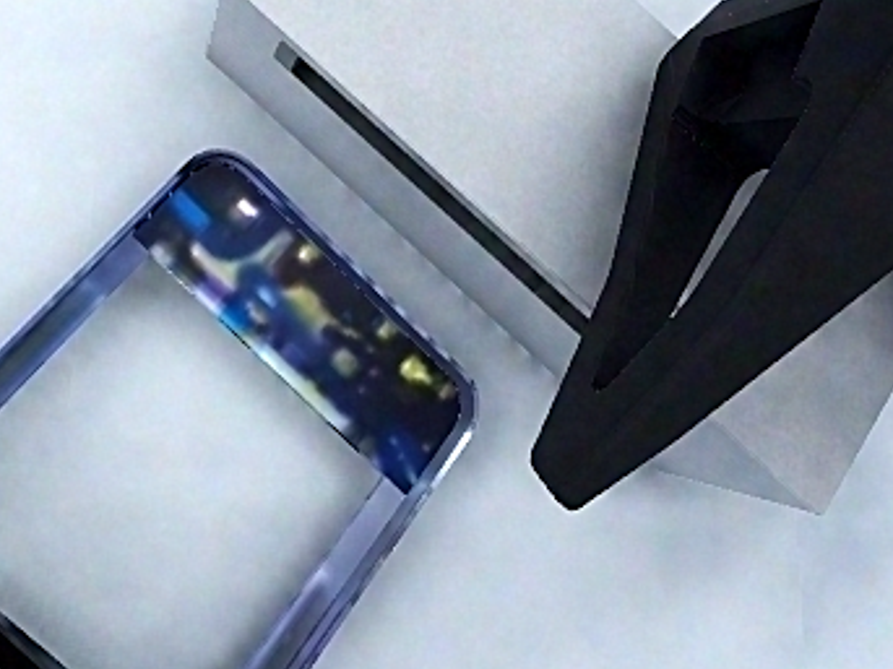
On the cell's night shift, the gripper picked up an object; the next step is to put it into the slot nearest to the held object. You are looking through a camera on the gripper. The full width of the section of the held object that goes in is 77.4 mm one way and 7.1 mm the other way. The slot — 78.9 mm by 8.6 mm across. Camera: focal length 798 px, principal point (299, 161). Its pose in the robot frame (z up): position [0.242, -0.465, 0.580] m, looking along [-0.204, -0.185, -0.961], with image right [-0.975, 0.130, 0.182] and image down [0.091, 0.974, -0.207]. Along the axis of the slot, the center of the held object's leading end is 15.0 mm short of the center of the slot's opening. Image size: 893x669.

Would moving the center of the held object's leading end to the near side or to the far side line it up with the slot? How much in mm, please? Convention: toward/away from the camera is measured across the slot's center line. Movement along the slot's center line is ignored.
near side, 21 mm

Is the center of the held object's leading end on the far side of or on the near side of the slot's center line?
far side

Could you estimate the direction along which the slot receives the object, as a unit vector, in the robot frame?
[-0.75, -0.66, 0.00]

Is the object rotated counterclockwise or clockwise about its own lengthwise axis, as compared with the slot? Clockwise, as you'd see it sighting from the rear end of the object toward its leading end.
clockwise

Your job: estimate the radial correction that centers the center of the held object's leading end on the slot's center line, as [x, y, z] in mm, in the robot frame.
[-2.9, 3.3, 22.4]

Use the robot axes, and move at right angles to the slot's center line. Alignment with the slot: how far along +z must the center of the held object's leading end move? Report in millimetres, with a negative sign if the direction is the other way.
22

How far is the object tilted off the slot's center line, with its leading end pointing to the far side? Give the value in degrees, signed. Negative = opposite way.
5

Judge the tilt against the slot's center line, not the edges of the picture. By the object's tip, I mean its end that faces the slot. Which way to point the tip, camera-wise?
Toward the camera.
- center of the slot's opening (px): (457, 211)
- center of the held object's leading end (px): (354, 267)
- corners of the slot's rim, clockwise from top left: (297, 55), (635, 361), (607, 359), (289, 70)
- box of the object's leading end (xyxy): [227, 143, 482, 385]
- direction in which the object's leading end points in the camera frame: [0.64, -0.68, 0.36]
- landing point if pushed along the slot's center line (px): (400, 213)
